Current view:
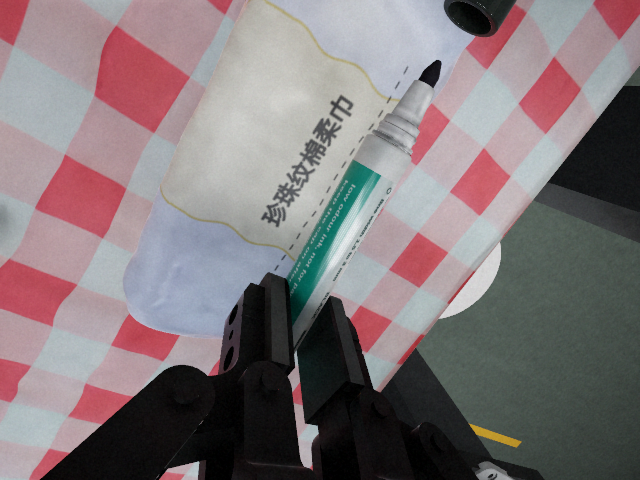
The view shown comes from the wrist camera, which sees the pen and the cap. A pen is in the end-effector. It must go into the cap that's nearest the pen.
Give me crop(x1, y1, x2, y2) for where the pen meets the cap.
crop(330, 0, 550, 220)
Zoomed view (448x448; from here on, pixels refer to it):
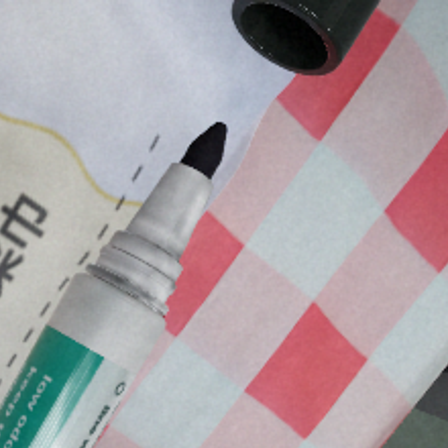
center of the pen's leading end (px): (222, 124)
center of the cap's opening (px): (283, 37)
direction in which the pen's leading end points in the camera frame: [0.48, -0.84, -0.24]
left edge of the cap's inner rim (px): (242, 11)
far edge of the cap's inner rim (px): (271, 56)
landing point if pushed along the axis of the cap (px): (273, 45)
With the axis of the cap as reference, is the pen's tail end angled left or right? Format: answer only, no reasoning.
right
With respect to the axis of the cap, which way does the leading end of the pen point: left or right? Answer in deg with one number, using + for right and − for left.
-3
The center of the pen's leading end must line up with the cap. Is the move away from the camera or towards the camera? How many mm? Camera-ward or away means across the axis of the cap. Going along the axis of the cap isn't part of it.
towards, 3 mm
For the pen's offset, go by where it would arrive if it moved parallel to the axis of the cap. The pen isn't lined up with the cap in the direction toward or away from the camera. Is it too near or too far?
Too far
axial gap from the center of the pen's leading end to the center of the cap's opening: 12 mm
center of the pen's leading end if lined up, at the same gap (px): (230, 119)
